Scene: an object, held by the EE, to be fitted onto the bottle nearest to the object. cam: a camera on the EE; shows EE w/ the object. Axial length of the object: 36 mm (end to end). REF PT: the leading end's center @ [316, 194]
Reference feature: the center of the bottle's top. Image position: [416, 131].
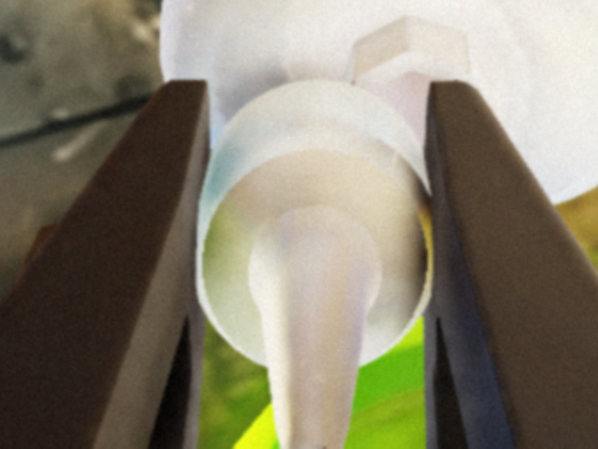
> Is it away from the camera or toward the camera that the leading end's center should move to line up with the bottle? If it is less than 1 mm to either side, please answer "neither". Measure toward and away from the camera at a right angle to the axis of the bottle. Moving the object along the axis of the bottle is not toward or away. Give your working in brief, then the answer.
Leading end at [316, 194], bottle at [416, 131]
Gap along the axis ≈ 5.7 mm
Pushed straight on, it lands at [319, 159]
Its miss has a component of 29.6 px away from the camera
Scale that way ≈ 12.9 px/mm
Offset = 29.6 / 12.9 = 2.3 mm
Answer: Toward
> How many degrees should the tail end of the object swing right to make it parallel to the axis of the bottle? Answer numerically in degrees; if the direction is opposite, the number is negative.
-2
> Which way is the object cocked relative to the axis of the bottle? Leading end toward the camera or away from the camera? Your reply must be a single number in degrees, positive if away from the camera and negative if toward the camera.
5
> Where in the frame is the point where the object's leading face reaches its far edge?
[314, 310]
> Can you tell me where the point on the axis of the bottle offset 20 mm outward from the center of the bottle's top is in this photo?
[424, 268]
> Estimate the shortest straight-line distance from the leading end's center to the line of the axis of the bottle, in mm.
7.6
